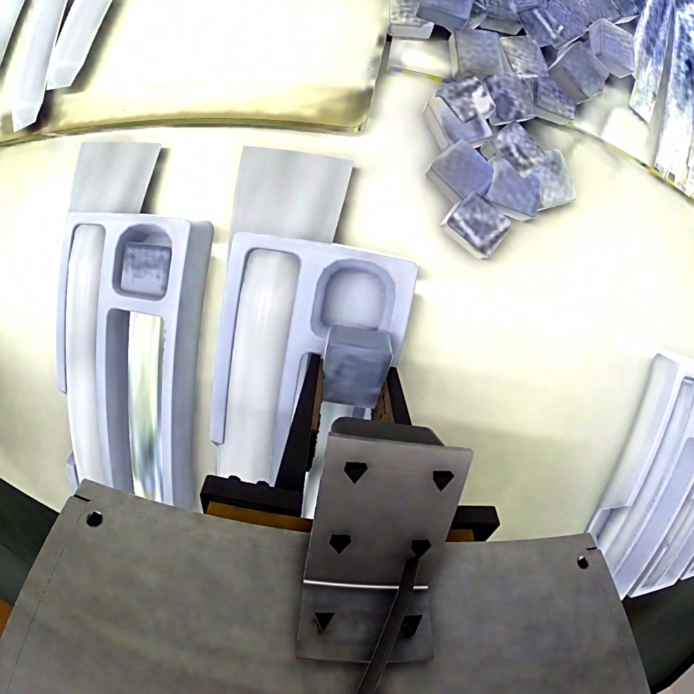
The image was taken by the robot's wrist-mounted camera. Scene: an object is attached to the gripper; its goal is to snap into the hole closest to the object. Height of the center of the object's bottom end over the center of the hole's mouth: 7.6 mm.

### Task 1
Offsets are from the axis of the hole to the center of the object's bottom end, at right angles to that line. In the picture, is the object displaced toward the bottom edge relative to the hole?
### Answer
Yes

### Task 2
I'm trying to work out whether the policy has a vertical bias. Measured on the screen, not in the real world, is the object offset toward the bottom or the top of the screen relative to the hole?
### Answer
Bottom

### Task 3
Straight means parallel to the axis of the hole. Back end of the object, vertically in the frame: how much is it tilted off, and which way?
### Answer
20°, down

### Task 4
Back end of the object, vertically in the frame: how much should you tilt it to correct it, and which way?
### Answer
20°, up
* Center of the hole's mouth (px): [353, 306]
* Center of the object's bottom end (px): [353, 356]
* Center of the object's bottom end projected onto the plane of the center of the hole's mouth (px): [353, 353]
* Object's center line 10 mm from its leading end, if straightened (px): [353, 361]
